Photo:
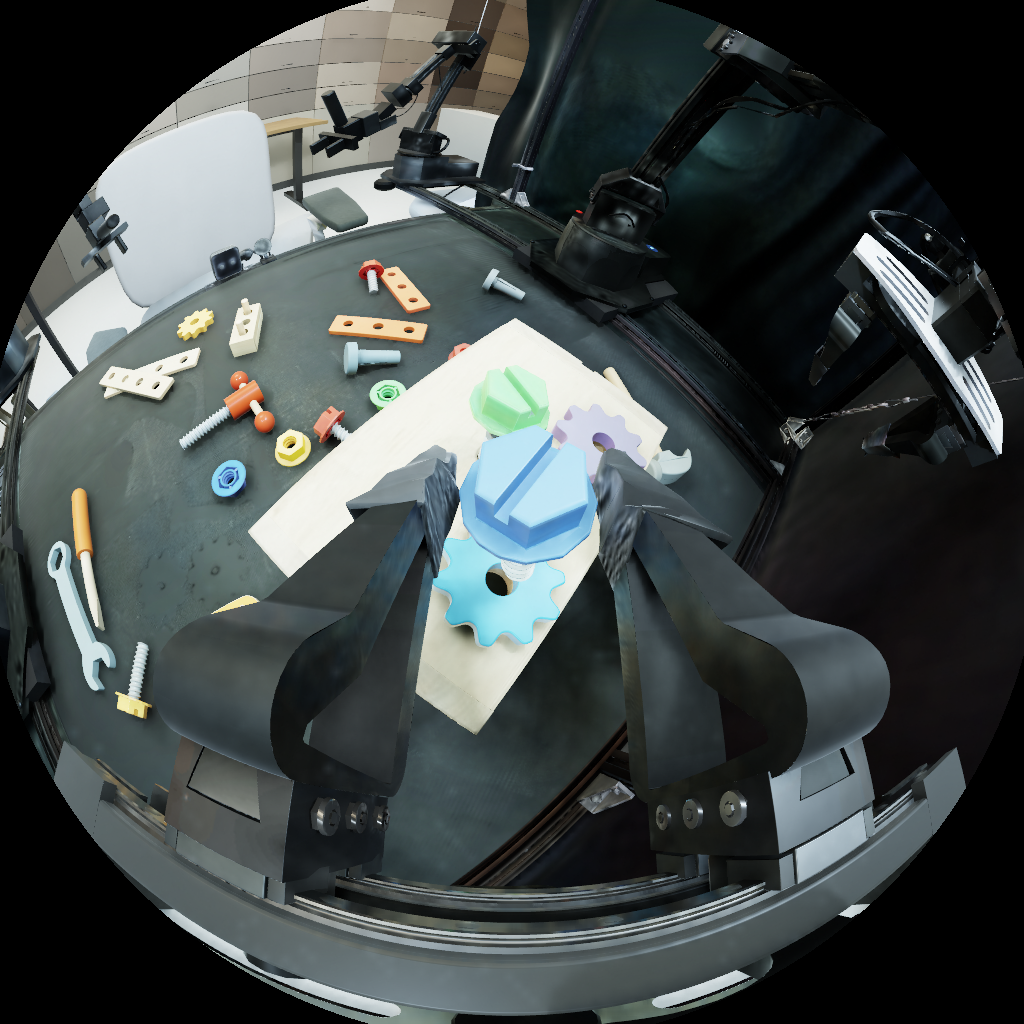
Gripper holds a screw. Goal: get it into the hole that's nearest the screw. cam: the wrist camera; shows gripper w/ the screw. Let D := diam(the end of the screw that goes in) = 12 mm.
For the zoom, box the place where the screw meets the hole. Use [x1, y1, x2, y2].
[430, 470, 590, 630]
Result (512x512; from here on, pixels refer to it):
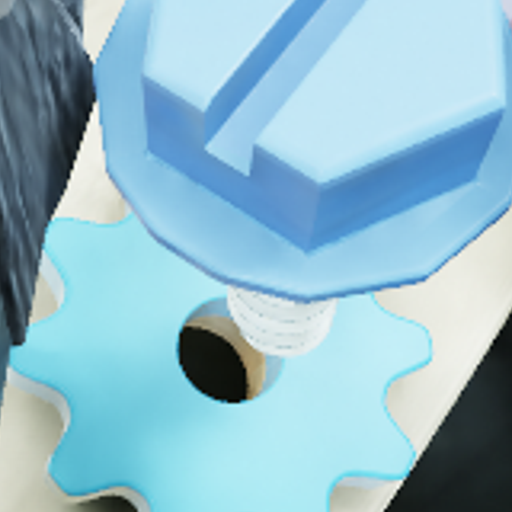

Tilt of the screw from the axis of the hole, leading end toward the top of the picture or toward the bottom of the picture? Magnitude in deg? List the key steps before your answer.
Leading end at (284, 313)
50 mm back along its center line: (325, 75)
If it were straight, that would be at (465, 135)
The difference has a component of 51.7 px toward the top of the picture
At about 12.17 px/mm, that's 51.7 / 12.17 = 4.2 mm
Its tail end leans asin(4.2 / 50) = 5° that way, so its leading end points toward the bottom of the picture
So: Down, 5°

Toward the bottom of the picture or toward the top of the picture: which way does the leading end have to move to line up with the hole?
Down

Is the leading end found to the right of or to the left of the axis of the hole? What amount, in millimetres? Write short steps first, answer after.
Leading end at (284, 313), hole at (231, 349)
Gap along the axis ≈ 14.3 mm
Pushed straight in, it lands at (252, 343)
Its miss has a component of 21.6 px right
Scale that way ≈ 7.93 px/mm
Offset = 21.6 / 7.93 = 2.7 mm
So: Right, 2.7 mm

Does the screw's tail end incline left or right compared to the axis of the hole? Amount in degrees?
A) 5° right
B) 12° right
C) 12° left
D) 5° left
C

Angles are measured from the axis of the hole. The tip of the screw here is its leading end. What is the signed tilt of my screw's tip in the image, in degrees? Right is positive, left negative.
12°
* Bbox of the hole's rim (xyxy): [177, 297, 283, 402]
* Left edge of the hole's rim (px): (177, 346)
